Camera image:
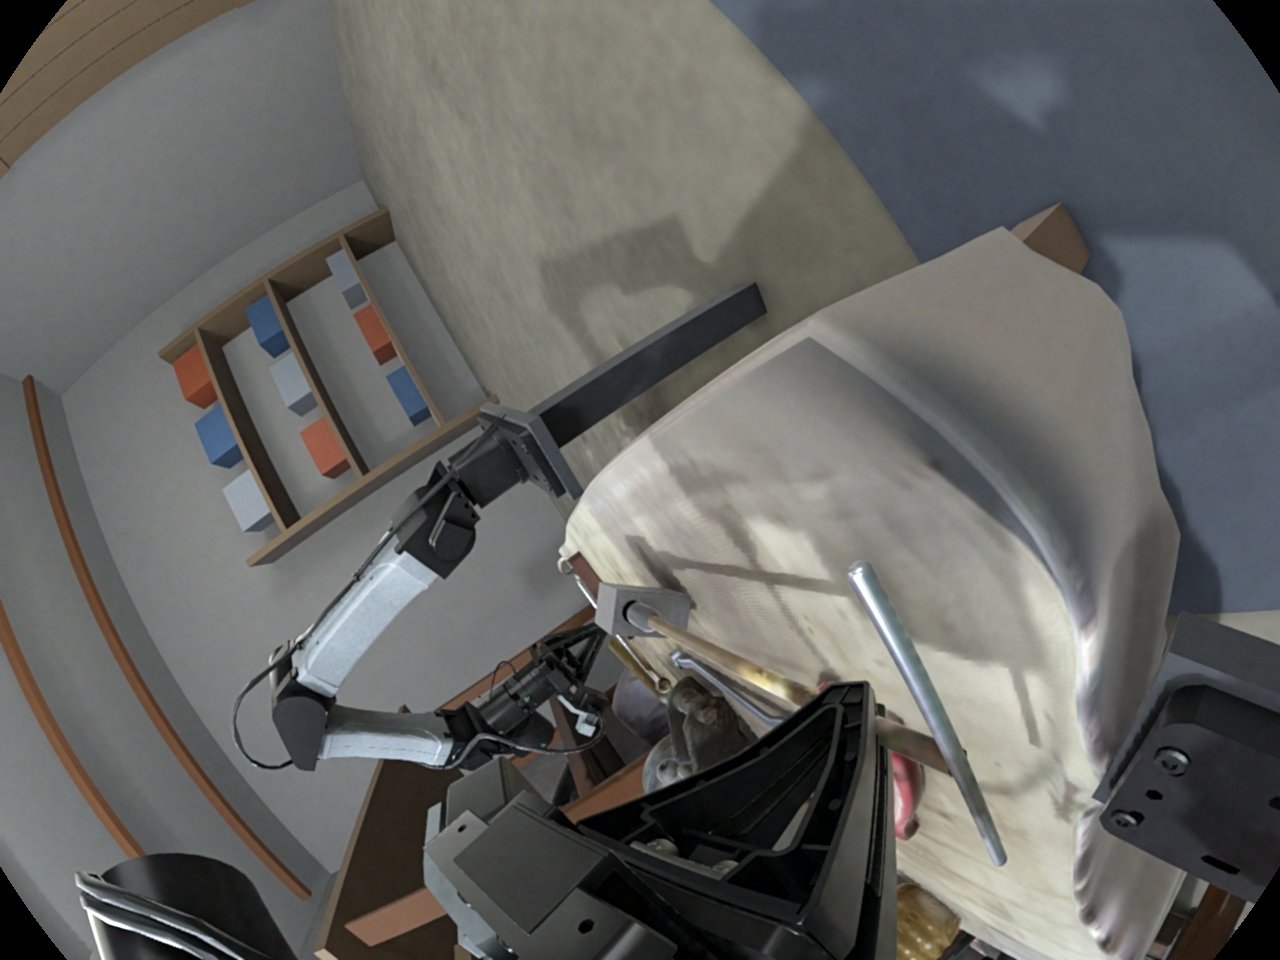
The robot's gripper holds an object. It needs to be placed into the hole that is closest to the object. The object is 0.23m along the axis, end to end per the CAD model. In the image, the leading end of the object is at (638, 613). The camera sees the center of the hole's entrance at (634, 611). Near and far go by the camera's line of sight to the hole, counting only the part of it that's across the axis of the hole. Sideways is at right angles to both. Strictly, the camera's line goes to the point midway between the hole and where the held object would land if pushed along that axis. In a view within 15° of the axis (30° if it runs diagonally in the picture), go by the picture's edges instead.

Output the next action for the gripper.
It's lined up and straight, so slide it straight in.
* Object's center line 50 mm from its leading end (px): (668, 629)
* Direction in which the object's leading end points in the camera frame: [-0.31, 0.08, 0.95]
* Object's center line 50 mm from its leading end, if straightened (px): (667, 628)
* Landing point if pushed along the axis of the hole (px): (633, 611)
